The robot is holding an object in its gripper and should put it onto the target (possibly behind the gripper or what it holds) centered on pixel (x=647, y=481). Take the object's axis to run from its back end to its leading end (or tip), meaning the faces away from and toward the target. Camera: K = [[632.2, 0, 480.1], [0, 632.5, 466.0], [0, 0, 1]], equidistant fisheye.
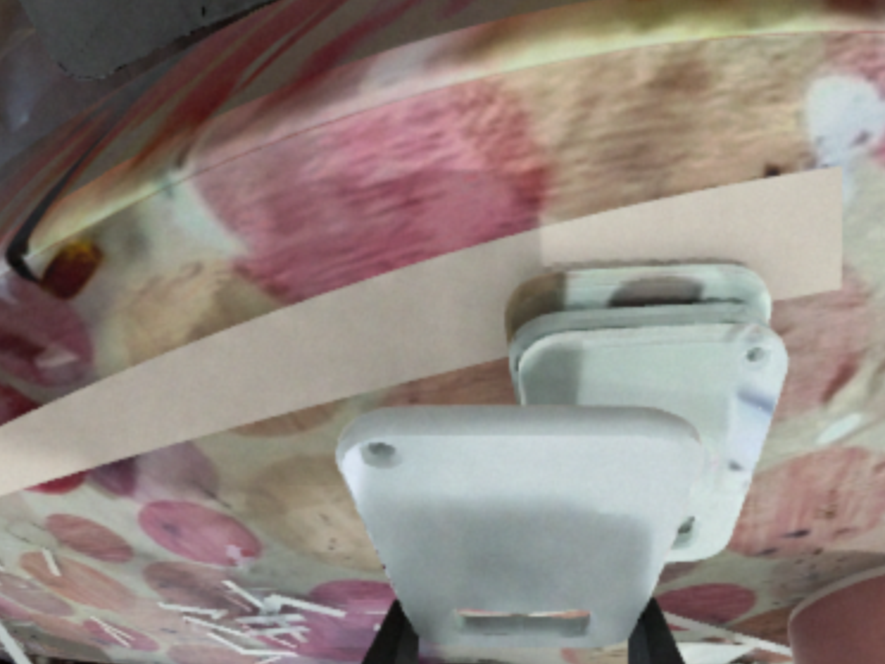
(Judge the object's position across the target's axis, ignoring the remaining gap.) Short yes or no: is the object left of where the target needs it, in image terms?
Yes
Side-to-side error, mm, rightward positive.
-24 mm
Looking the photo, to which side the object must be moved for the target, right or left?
Right
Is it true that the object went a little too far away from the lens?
No
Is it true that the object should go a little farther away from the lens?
Yes
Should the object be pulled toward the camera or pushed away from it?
pushed
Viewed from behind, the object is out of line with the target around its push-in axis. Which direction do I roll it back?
Counterclockwise
